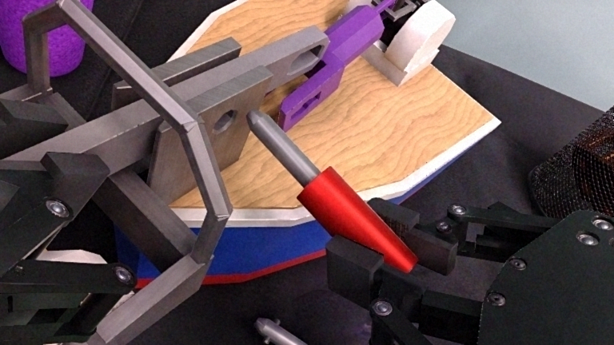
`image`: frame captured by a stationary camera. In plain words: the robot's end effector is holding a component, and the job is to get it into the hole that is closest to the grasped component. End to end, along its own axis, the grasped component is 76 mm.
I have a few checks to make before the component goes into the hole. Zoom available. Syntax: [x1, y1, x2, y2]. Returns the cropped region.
[190, 40, 330, 180]
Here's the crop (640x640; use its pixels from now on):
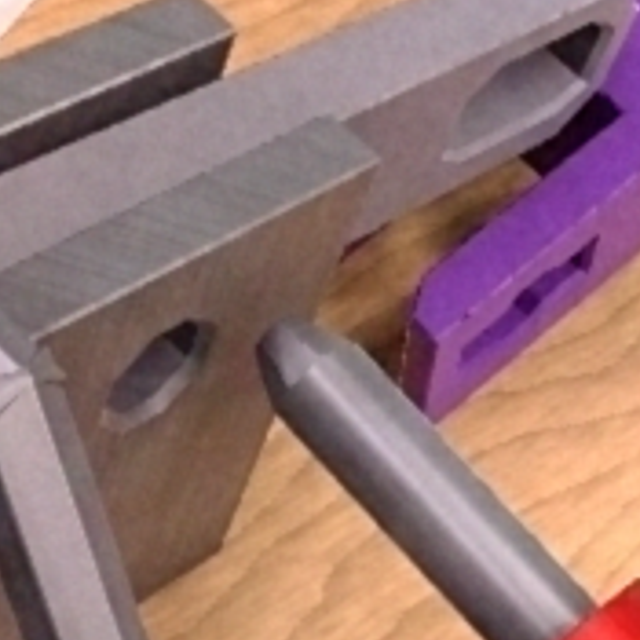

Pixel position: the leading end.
(273, 332)

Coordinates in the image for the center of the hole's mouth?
(159, 373)

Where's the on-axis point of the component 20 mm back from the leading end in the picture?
(447, 521)

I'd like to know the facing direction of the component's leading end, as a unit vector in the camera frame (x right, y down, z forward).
[-0.68, -0.73, 0.11]

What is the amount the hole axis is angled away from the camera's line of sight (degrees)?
68

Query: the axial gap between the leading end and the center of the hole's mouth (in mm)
3

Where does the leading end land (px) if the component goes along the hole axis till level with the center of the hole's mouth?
(246, 307)

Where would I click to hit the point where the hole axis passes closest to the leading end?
(186, 399)

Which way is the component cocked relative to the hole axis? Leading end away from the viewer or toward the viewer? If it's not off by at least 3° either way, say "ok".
Toward

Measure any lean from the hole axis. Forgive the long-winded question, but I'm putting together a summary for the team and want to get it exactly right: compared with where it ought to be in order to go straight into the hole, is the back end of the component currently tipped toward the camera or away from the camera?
Away

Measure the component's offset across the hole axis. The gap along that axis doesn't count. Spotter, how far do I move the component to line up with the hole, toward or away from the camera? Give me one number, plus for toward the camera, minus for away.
+3 mm

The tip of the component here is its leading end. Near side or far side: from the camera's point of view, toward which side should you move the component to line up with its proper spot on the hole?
Near side

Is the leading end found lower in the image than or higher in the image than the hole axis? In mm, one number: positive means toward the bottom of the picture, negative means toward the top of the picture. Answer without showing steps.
-8

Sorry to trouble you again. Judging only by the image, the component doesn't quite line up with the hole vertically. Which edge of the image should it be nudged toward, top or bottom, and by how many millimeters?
Bottom, 8 mm

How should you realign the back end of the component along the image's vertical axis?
Tilt it up

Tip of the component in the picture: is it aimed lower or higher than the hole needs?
higher

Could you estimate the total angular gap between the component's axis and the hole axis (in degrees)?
6
